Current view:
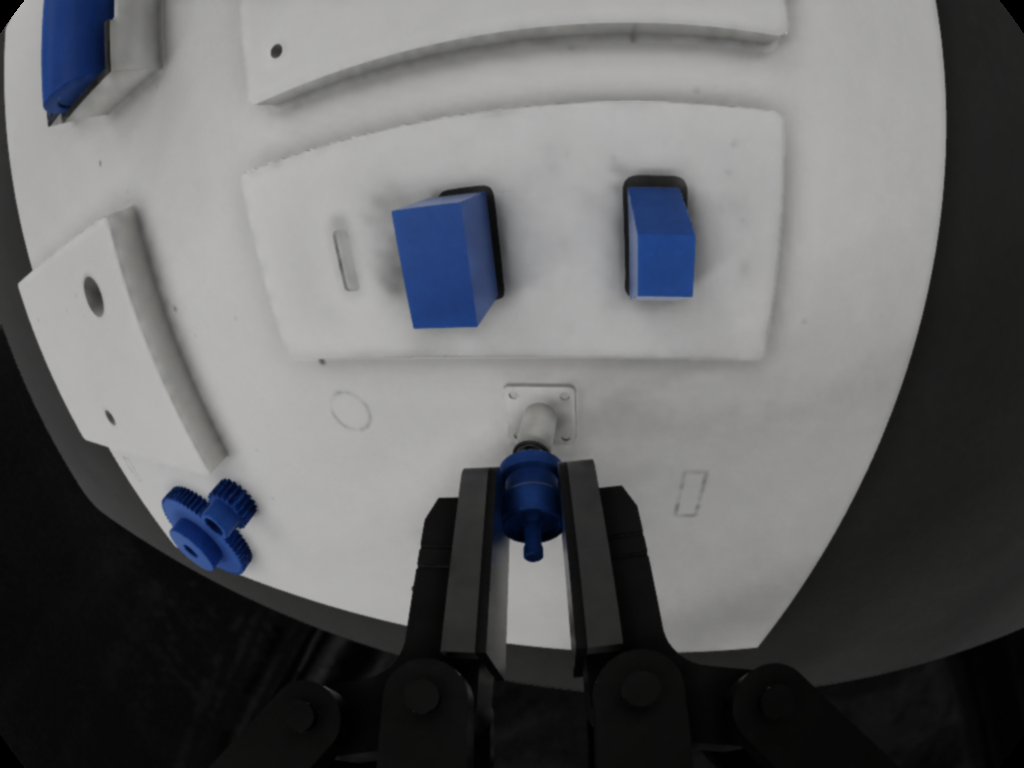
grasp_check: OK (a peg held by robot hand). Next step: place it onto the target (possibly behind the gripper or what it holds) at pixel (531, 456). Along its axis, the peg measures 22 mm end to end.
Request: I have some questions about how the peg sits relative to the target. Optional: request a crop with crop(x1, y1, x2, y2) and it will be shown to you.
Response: crop(450, 390, 620, 560)
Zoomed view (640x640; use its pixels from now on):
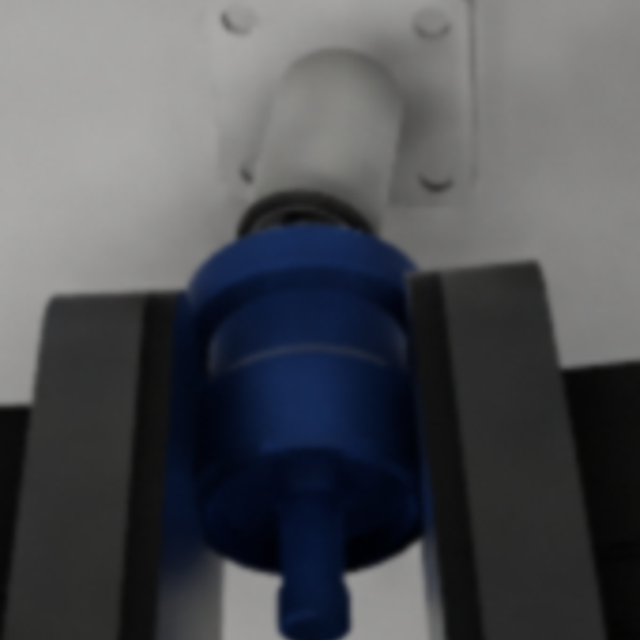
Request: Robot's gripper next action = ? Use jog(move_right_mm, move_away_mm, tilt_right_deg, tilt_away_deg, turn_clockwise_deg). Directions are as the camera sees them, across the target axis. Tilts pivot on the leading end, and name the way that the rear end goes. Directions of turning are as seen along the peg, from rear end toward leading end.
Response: jog(-0.7, -1.5, -11, -4, 0)
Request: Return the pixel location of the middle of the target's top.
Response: (305, 251)
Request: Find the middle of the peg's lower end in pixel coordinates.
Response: (306, 303)
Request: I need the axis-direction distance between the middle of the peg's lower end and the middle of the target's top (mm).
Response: 2.6 mm
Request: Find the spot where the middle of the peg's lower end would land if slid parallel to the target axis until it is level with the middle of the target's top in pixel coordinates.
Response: (313, 273)
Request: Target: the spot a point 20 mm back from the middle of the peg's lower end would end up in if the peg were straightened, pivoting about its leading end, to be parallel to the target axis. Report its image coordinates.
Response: (243, 571)
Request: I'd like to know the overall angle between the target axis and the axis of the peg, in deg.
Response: 11°
